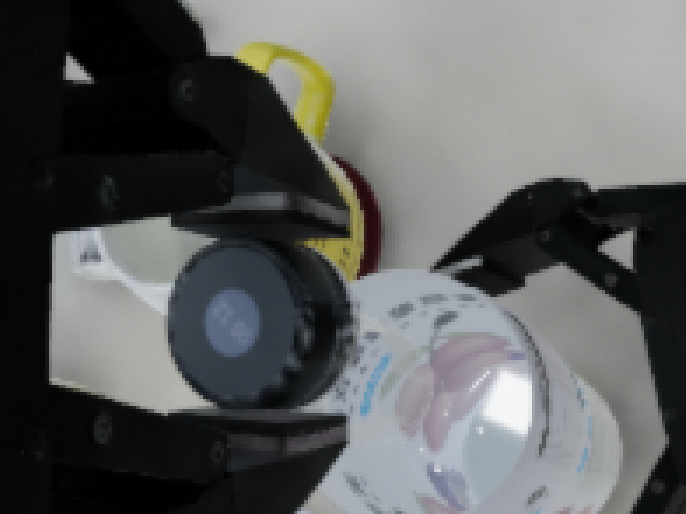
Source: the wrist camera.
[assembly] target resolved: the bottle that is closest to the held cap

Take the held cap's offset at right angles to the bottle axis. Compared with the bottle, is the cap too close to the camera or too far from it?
Too far
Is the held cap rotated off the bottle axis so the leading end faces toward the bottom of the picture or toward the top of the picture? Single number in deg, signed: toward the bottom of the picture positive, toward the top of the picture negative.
-10
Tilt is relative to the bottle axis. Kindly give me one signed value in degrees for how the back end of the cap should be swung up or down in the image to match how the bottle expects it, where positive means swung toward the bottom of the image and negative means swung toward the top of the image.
-10°
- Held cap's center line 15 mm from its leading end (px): [247, 322]
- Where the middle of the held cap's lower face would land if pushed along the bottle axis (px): [320, 342]
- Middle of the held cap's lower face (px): [285, 325]
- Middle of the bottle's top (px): [339, 369]
